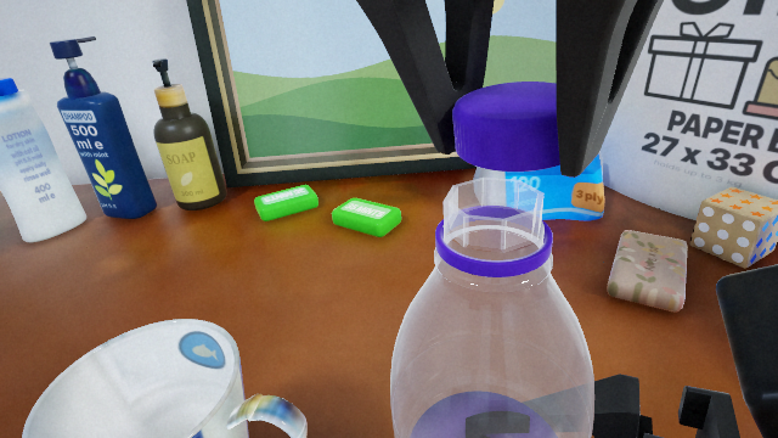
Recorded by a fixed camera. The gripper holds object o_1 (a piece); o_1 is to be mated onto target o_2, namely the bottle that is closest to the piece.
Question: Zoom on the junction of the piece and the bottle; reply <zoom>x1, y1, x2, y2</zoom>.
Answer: <zoom>400, 50, 610, 260</zoom>
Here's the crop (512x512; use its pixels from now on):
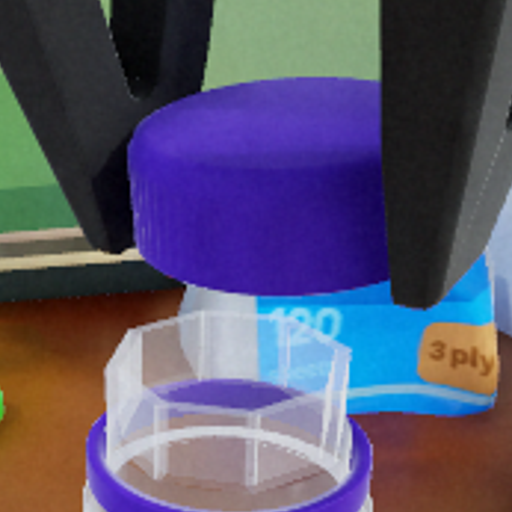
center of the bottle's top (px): (227, 357)
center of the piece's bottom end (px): (285, 231)
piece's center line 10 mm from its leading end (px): (287, 133)
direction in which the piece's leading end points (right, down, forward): [0.13, 0.84, 0.52]
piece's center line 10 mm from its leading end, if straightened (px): (291, 131)
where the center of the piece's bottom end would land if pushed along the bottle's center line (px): (278, 332)

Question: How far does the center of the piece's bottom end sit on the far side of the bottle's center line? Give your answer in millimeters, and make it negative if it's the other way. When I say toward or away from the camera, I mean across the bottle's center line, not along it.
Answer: 7

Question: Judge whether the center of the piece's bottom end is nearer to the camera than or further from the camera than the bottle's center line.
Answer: further

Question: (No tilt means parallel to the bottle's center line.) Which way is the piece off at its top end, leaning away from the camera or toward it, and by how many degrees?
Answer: Toward the camera, 3.6°

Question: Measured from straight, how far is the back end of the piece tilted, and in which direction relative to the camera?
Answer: 3.6°, toward the camera

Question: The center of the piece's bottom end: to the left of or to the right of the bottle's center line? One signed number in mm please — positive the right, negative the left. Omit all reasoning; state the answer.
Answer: 5

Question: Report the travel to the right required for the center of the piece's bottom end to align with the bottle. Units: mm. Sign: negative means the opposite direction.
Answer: -5

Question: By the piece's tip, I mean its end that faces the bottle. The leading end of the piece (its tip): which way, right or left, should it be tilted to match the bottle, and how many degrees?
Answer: Left, 2.2°

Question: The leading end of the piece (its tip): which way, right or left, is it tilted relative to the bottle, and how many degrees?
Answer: Right, 2.2°
